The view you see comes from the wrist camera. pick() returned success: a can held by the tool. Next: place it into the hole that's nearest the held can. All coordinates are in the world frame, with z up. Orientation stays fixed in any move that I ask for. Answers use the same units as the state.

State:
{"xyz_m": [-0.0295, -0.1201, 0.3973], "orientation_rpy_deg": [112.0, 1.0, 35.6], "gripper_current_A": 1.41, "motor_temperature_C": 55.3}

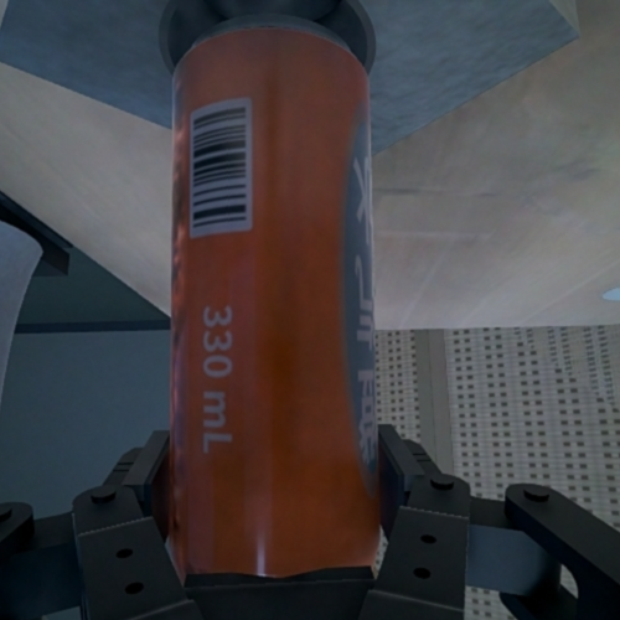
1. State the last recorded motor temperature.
55.3 C
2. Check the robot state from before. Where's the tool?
[-0.0295, -0.1201, 0.3973]
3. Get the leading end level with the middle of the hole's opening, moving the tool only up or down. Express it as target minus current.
[0.0000, 0.0000, -0.0040]
